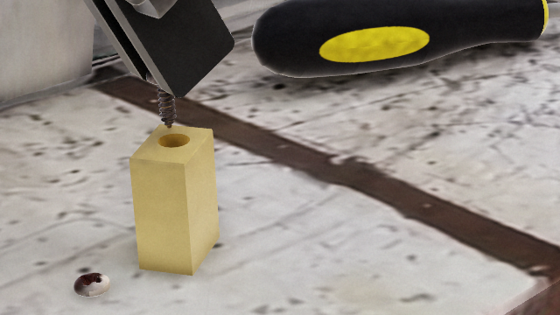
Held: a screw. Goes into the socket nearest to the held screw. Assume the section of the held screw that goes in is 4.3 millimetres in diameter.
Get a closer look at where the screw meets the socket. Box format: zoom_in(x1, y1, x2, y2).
zoom_in(120, 60, 220, 160)
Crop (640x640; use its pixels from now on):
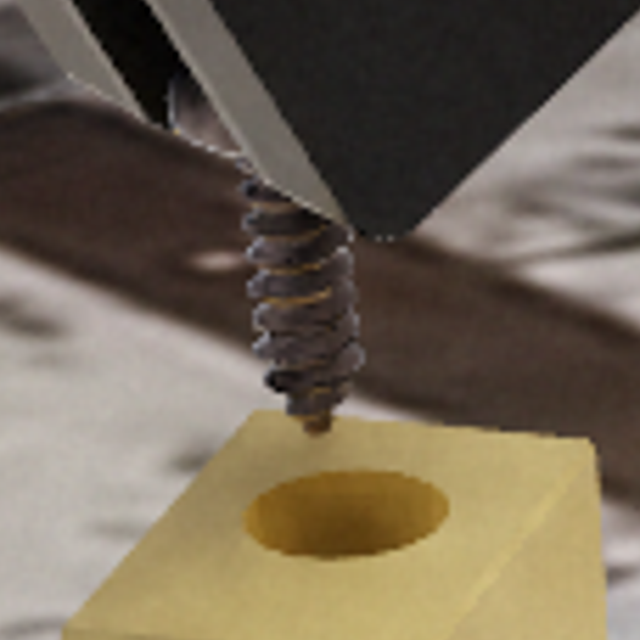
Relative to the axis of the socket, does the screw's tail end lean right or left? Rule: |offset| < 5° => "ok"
ok
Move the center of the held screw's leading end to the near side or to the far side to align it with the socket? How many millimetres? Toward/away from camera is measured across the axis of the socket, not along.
6.0 mm to the near side
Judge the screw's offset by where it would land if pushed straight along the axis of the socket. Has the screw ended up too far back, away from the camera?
Yes
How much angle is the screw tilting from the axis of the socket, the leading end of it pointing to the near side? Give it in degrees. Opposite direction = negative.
-1
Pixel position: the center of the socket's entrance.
(346, 513)
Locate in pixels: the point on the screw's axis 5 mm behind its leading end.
(308, 317)
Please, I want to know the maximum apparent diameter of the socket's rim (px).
207
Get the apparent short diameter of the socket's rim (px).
88
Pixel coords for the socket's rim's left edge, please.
(241, 522)
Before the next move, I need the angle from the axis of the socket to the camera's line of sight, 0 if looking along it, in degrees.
65
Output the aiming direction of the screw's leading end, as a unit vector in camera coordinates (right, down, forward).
[0.04, 0.89, 0.45]
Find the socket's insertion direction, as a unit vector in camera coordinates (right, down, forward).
[0.04, 0.90, 0.44]
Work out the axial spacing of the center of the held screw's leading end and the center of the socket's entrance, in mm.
1.0
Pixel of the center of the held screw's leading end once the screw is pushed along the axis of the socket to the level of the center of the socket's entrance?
(320, 451)
